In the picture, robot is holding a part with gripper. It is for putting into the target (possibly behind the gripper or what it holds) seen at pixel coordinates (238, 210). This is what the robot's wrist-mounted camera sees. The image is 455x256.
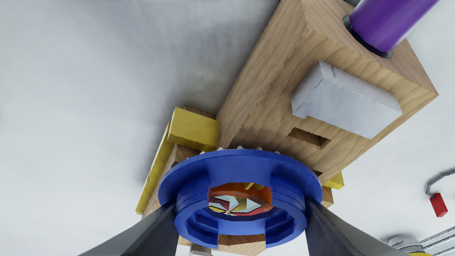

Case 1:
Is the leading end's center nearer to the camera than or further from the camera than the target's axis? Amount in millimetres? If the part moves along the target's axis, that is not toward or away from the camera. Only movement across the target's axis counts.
nearer, 26.9 mm
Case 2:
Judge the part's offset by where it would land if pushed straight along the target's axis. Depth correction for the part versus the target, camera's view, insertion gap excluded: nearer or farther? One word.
farther
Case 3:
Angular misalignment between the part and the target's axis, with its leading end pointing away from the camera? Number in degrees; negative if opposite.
0
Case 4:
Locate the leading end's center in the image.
(241, 189)
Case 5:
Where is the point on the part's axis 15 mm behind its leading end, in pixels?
(241, 216)
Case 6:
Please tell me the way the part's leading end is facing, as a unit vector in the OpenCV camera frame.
[-0.02, -0.80, 0.61]
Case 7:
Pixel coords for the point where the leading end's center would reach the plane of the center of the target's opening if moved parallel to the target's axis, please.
(241, 187)
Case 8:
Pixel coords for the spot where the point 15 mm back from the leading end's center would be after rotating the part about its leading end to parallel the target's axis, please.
(240, 216)
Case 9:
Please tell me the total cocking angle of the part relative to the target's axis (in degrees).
1 degree
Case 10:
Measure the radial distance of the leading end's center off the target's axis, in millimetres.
26.9 mm
